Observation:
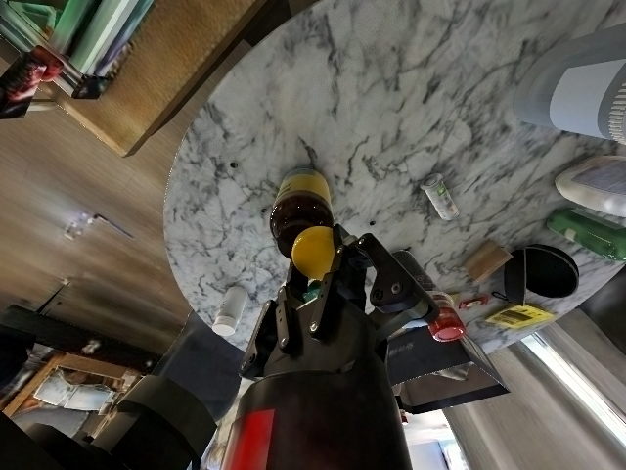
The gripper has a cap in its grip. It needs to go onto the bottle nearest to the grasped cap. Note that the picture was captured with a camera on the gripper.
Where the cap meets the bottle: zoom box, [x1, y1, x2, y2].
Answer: [240, 150, 380, 290]
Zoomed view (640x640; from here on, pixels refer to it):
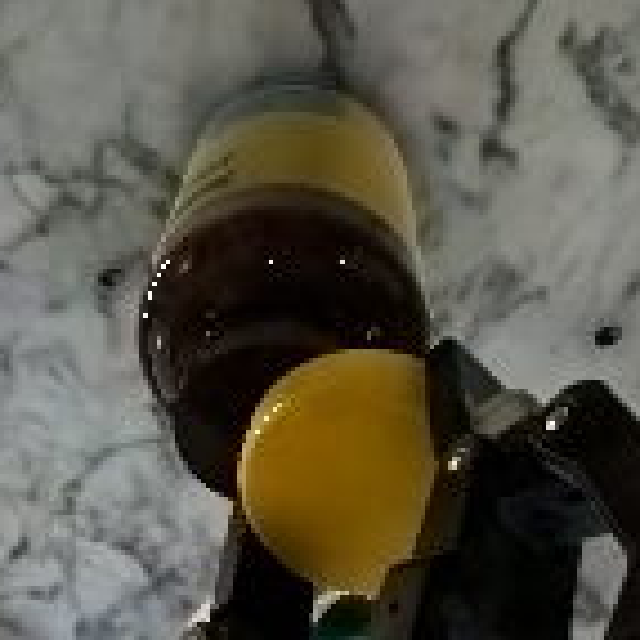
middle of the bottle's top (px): (276, 432)
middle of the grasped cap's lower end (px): (371, 462)
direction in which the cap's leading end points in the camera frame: [0.12, -0.48, 0.87]
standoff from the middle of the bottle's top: 12.0 mm
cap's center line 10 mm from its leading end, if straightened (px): (373, 491)
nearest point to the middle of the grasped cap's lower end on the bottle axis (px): (273, 464)
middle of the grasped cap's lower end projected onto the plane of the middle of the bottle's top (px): (369, 429)

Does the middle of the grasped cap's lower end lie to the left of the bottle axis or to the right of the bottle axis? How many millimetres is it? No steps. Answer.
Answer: 21.8 mm right

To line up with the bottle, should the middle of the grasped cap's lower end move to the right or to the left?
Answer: left

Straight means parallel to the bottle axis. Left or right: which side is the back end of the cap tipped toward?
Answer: Left
